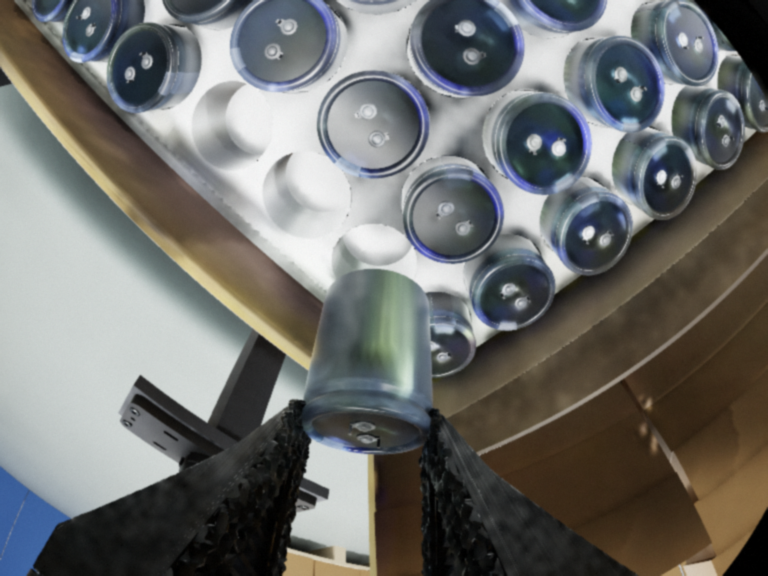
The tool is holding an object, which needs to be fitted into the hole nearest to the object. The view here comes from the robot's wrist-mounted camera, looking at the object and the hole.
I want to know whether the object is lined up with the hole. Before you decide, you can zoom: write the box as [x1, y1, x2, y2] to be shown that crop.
[230, 140, 540, 450]
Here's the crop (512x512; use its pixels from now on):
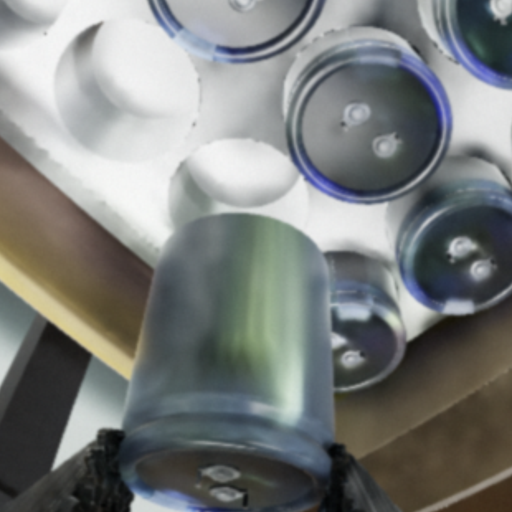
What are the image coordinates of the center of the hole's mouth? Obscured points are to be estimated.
(237, 205)
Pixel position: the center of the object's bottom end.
(242, 273)
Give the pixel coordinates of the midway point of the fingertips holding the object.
(225, 466)
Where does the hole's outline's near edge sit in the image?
(245, 139)
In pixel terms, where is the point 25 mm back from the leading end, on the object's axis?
(233, 368)
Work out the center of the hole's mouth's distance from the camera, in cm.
15.5 cm
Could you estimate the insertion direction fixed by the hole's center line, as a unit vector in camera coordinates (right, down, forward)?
[0.04, -0.54, 0.84]
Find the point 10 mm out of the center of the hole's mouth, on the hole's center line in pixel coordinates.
(235, 224)
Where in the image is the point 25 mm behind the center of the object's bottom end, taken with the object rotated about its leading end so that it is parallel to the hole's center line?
(234, 350)
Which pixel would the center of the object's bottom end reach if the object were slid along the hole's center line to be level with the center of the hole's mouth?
(249, 200)
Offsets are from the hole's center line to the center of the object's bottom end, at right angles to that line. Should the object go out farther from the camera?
Yes
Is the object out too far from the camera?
No
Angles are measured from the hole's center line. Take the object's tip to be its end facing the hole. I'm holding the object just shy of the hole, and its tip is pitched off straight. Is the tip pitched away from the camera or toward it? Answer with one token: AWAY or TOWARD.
TOWARD
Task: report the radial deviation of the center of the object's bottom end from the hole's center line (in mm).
4
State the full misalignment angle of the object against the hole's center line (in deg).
12
